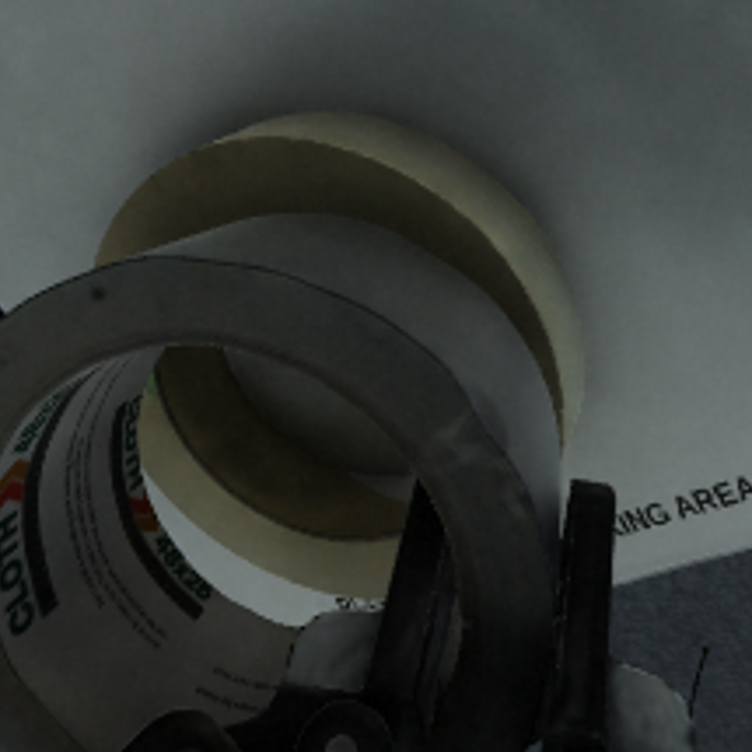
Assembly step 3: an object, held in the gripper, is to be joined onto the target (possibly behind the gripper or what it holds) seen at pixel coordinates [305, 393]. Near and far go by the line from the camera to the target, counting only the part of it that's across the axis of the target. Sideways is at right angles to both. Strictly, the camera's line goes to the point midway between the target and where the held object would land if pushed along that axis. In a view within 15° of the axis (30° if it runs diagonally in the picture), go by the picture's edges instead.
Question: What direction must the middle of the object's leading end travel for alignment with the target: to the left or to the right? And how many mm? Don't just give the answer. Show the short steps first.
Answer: Leading end at (310, 459), target at (305, 393)
Gap along the axis ≈ 16.2 mm
Pushed straight on, it lands at (342, 417)
Its miss has a component of 43.6 px to the right
Scale that way ≈ 4.48 px/mm
Offset = 43.6 / 4.48 = 9.7 mm
Answer: left, 9.7 mm
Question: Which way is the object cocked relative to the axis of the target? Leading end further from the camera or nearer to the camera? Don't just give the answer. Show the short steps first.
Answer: Leading end at (310, 459)
50 mm back along its center line: (207, 595)
If it were straight, that would be at (168, 644)
The difference has a component of 53.2 px nearer to the camera
At about 4.22 px/mm, that's 53.2 / 4.22 = 12.6 mm
Its back end leans asin(12.6 / 50) = 15° that way, so its leading end points further from the camera
Answer: further
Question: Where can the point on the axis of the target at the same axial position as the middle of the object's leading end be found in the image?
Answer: (271, 433)
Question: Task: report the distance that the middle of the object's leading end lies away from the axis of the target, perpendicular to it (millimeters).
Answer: 9.8 mm
